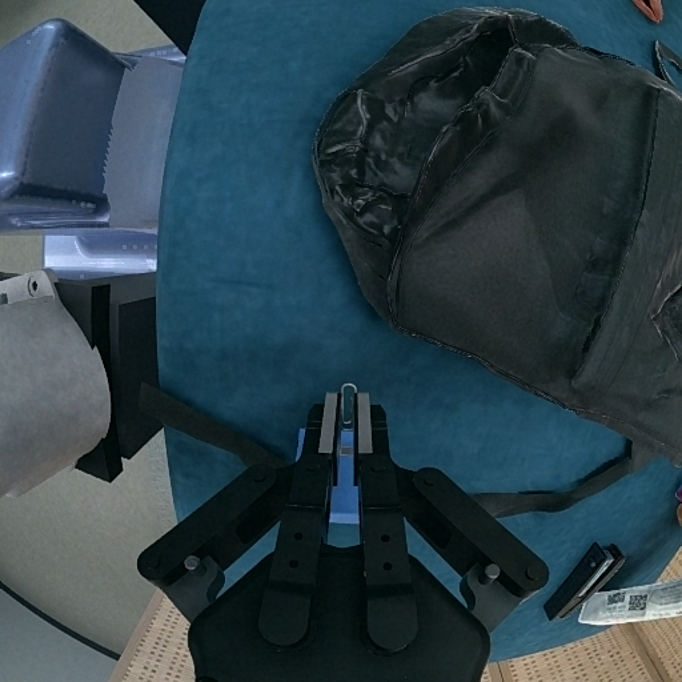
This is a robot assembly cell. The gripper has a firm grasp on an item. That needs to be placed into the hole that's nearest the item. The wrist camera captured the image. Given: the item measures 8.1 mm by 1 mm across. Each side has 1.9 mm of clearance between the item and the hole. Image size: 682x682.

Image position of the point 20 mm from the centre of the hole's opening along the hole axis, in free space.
[351, 434]

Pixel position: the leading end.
[347, 430]

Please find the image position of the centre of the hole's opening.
[350, 451]

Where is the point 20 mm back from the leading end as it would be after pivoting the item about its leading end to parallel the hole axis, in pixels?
[348, 409]

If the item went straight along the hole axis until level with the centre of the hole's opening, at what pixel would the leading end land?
[346, 454]

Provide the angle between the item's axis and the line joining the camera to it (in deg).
43

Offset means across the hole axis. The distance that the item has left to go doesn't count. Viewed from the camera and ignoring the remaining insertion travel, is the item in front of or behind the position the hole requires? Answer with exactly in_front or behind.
in_front

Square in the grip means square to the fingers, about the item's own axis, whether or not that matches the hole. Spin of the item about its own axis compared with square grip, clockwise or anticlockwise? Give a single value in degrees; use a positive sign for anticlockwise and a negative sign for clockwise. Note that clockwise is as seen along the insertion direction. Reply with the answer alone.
0

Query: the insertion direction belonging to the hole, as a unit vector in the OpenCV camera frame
[-0.01, 0.69, 0.72]

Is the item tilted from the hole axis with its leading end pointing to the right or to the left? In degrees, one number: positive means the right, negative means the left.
2

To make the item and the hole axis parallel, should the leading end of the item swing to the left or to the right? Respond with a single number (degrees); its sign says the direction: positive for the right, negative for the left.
-2

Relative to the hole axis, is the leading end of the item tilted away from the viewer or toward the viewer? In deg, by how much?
14 degrees toward

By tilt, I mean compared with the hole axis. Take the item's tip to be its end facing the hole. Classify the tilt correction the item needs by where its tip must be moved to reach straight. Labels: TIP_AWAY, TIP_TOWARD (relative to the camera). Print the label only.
TIP_AWAY
